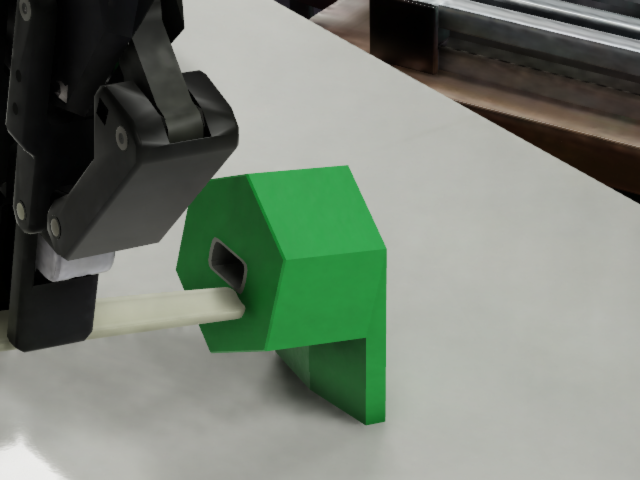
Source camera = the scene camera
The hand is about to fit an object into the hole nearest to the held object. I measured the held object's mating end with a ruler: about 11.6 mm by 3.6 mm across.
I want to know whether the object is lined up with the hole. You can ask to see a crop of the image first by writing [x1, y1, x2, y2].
[100, 210, 320, 430]
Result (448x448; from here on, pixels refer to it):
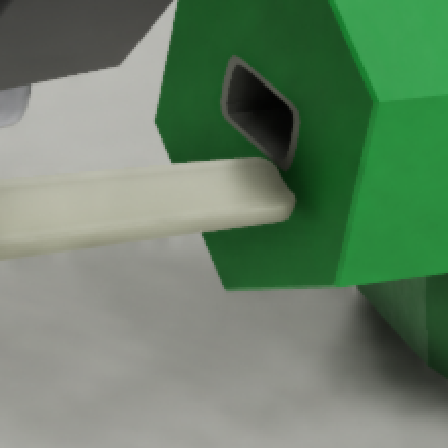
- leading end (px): (283, 187)
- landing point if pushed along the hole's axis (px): (287, 187)
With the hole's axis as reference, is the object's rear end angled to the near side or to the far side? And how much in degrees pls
1.5° to the far side
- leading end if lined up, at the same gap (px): (256, 112)
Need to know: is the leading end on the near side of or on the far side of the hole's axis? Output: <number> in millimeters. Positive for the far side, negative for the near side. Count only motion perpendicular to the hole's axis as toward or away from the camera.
-4.6
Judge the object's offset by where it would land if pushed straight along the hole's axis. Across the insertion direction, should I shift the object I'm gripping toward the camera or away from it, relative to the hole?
I should shift it away from the camera.
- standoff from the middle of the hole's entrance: 0.6 mm
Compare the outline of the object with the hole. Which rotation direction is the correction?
Counterclockwise
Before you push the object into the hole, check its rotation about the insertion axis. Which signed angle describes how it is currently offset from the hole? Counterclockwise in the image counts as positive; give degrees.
-16.1°
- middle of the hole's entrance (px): (259, 112)
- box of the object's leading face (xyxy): [265, 157, 300, 218]
